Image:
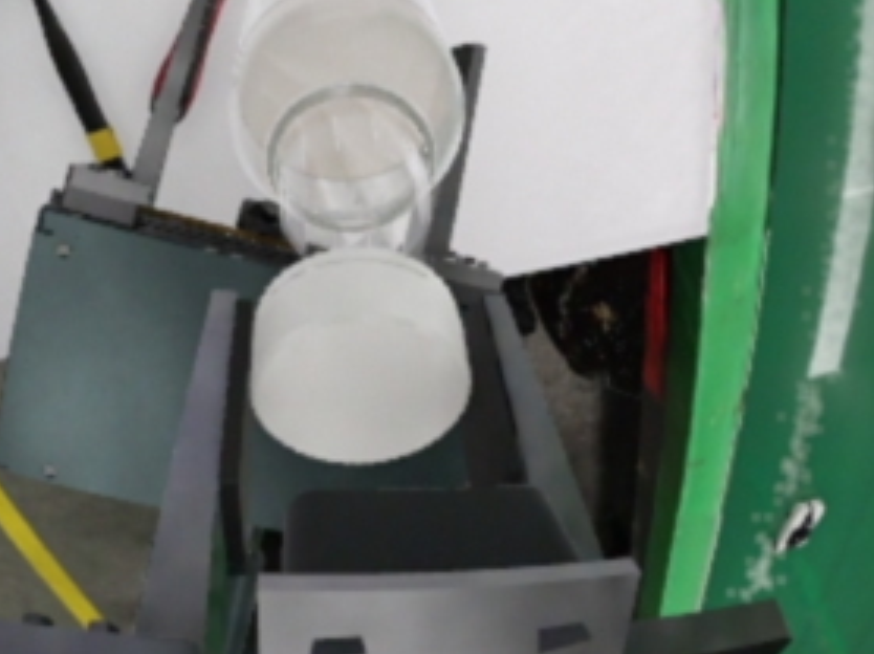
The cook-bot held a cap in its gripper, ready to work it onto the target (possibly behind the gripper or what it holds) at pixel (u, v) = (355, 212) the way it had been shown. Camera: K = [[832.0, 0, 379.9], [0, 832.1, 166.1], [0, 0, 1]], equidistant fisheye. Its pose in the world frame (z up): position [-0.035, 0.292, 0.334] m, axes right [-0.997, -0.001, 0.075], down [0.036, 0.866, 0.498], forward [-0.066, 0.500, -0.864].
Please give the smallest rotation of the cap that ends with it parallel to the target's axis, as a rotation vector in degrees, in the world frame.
[2, -1, 0]

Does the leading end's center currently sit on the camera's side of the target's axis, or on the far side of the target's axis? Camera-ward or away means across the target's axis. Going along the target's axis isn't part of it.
Far side

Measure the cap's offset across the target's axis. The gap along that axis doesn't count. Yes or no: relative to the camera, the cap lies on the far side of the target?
Yes

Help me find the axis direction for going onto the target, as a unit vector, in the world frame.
[0.00, 0.00, -1.00]
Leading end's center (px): [356, 327]
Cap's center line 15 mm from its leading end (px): [360, 384]
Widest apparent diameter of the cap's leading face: 203 px
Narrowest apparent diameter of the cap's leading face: 149 px
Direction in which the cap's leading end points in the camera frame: [-0.06, -0.52, 0.85]
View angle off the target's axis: 33 deg
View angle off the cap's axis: 43 deg
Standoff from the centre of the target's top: 3.09 cm
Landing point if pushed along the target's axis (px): [349, 233]
